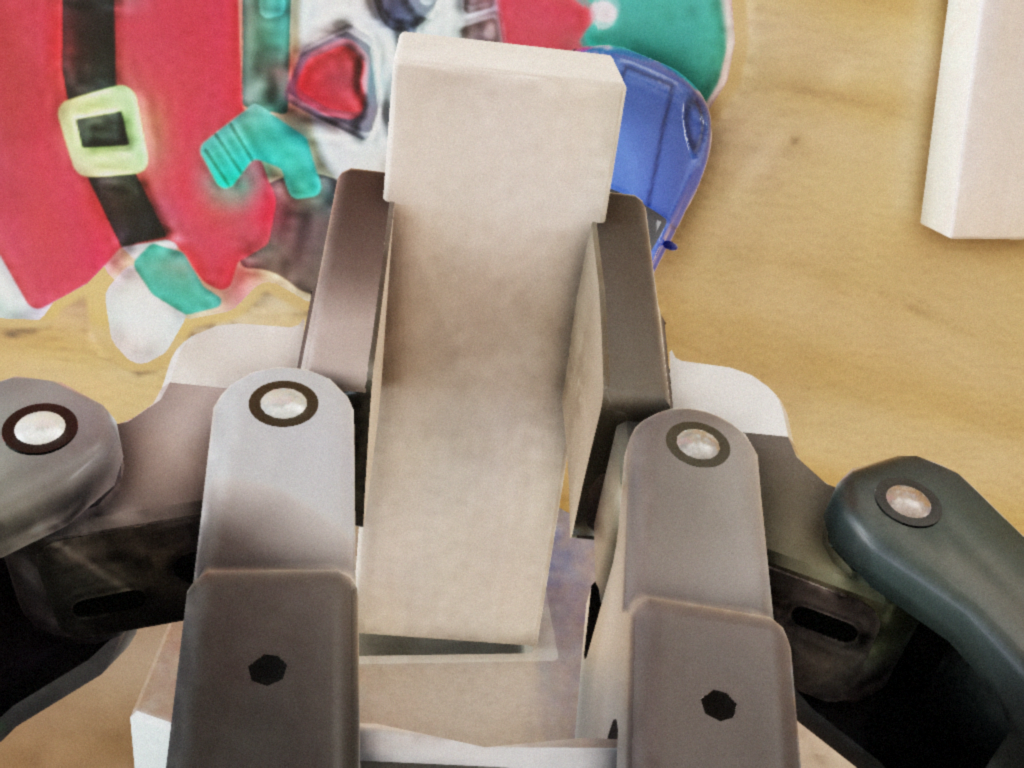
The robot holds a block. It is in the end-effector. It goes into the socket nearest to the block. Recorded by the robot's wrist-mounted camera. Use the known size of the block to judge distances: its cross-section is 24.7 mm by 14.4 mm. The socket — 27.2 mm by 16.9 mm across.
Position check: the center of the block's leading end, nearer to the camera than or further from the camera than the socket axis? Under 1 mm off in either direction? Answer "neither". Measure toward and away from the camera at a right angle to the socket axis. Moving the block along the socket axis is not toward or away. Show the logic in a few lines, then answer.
Leading end at (445, 607), socket at (430, 623)
Gap along the axis ≈ 2.5 mm
Pushed straight in, it lands at (445, 624)
Its miss has a component of 1.0 px nearer to the camera
Scale that way ≈ 3.58 px/mm
Offset = 1.0 / 3.58 = 0.3 mm
Final answer: neither
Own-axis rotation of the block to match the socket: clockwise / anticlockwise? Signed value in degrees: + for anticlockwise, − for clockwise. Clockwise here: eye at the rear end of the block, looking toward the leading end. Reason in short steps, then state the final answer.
Across its leading end, its midline runs from (355, 600) to (534, 614)
Matched to the socket, that would run from (355, 601) to (534, 613)
So it's rolled about 1° clockwise
Final answer: 1
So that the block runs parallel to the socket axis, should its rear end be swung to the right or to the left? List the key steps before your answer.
Leading end at (445, 607)
50 mm back along its center line: (485, 271)
If it were straight, that would be at (446, 249)
The difference has a component of 37.7 px to the right
At about 8.2 px/mm, that's 37.7 / 8.2 = 4.6 mm
Its rear end leans asin(4.6 / 50) = 5° that way, so its leading end points to the left
Final answer: Left
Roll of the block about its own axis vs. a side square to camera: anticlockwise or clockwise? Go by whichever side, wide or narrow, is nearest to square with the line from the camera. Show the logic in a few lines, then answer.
Across its leading end, its midline runs from (355, 600) to (534, 614)
Square to the camera, that would run from (355, 597) to (534, 617)
So it's rolled about 3° anticlockwise
Final answer: Anticlockwise
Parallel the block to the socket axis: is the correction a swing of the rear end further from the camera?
Yes
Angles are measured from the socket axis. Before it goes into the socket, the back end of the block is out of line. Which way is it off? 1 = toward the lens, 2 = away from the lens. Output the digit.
1
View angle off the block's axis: 52°
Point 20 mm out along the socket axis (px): (430, 489)
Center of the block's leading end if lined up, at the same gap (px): (430, 606)
